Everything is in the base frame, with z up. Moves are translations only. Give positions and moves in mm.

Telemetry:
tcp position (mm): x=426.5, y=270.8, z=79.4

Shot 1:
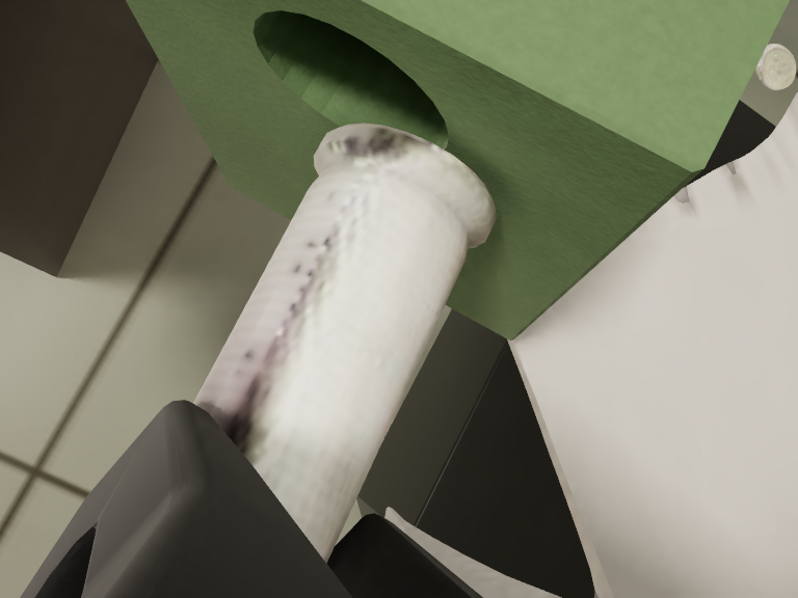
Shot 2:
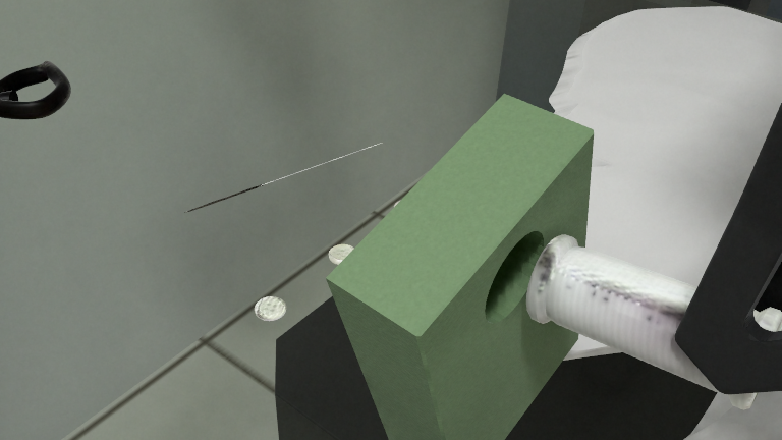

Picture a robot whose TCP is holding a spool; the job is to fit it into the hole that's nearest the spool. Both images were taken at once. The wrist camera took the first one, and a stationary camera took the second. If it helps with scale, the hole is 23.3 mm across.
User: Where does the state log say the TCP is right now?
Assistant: x=426.5, y=270.8, z=79.4
